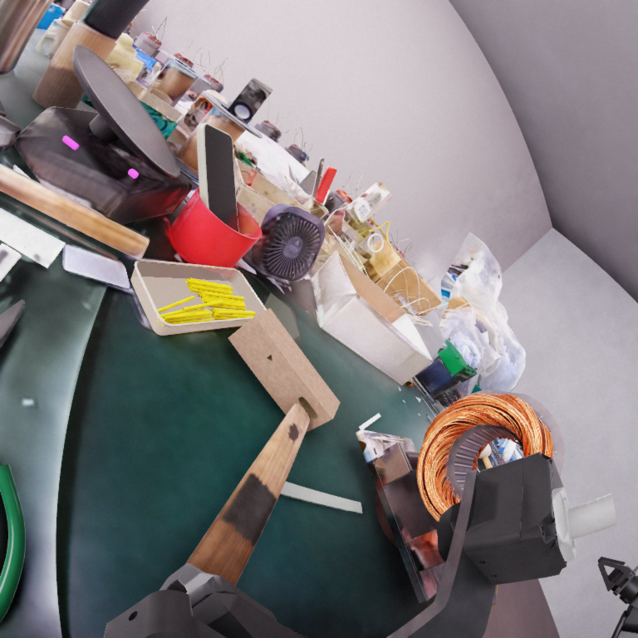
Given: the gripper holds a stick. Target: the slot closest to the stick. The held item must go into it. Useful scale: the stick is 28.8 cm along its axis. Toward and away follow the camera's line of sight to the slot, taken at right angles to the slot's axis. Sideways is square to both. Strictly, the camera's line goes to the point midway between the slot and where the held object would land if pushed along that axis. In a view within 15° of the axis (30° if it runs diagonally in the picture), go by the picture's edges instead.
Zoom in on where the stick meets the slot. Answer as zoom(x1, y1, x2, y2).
zoom(240, 360, 340, 460)
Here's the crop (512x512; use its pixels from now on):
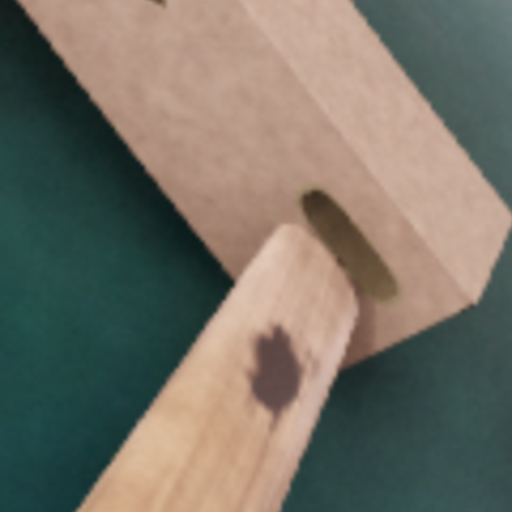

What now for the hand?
Tilt the stick's tail end 2 degrees left and 3 degrees to the far side, pivoting on its leading end. Shift the stick 3 mm right and 2 mm to the near side. Then slide it straight in.
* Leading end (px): [326, 256]
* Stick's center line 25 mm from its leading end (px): [287, 327]
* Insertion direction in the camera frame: [0.26, -0.24, 0.93]
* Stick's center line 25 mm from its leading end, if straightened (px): [279, 328]
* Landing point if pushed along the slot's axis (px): [332, 246]
